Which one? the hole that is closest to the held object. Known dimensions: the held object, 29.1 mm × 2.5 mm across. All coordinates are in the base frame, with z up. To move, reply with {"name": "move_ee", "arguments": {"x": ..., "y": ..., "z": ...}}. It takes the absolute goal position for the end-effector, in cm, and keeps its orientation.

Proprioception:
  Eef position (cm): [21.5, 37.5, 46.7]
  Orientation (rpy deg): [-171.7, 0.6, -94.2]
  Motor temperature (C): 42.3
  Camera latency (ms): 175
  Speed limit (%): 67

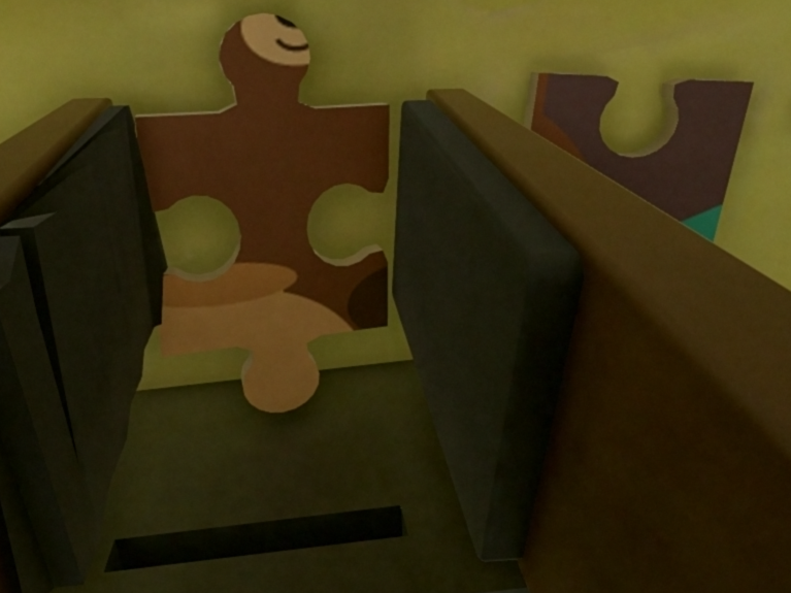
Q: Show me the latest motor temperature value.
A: 42.3 C

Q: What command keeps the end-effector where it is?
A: {"name": "move_ee", "arguments": {"x": 21.5, "y": 37.5, "z": 46.7}}
